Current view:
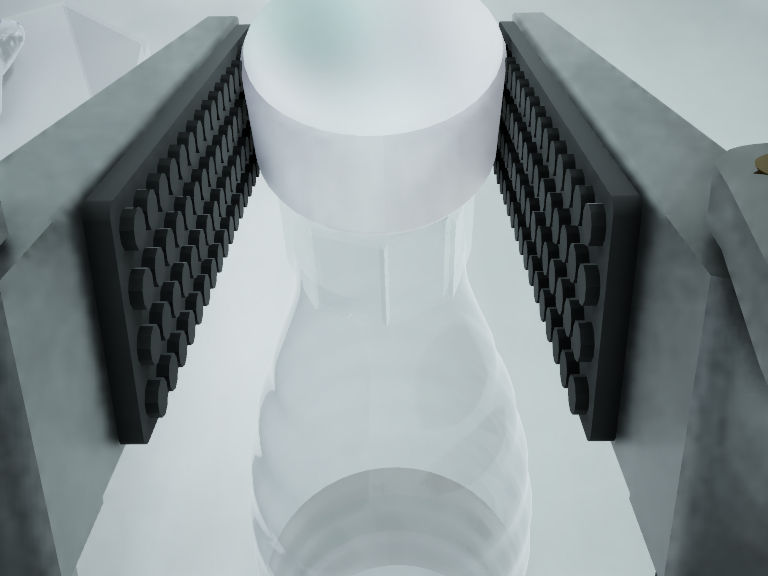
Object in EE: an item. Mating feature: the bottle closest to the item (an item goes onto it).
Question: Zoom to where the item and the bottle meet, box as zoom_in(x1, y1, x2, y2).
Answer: zoom_in(220, 0, 550, 330)
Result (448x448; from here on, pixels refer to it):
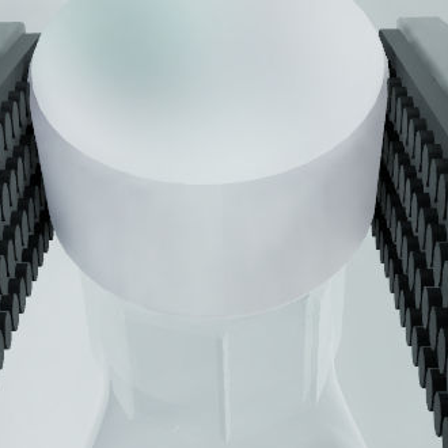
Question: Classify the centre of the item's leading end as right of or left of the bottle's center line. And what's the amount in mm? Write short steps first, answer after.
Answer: Bottom at (212, 203), bottle at (211, 245)
Gap along the axis ≈ 3.3 mm
Pushed straight on, it lands at (213, 228)
Its miss has a component of 1.7 px right
Scale that way ≈ 9.58 px/mm
Offset = 1.7 / 9.58 = 0.2 mm
So: 0.2 mm right
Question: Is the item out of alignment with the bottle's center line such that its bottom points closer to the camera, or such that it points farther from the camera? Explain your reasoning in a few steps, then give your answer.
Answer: If it were straight, the item would be seen about 52° from end-on
It's seen about 45° from end-on
Its upper end leans 52 - 45 = 7° closer to the camera, so its bottom points farther from the camera
So: Farther
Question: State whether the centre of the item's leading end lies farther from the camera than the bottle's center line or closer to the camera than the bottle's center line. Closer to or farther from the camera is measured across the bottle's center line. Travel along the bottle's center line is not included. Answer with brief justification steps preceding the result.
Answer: Bottom at (212, 203), bottle at (211, 245)
Gap along the axis ≈ 3.3 mm
Pushed straight on, it lands at (213, 228)
Its miss has a component of 16.6 px farther from the camera
Scale that way ≈ 6.17 px/mm
Offset = 16.6 / 6.17 = 2.7 mm
So: Farther
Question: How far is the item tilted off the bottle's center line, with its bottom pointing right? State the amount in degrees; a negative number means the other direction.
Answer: 0
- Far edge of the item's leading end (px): (209, 97)
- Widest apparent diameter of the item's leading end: 318 px
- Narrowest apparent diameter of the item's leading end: 227 px
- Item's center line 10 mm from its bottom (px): (210, 129)
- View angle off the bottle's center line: 50°
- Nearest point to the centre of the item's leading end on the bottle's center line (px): (211, 220)
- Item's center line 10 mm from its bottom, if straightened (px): (209, 121)
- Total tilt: 7°
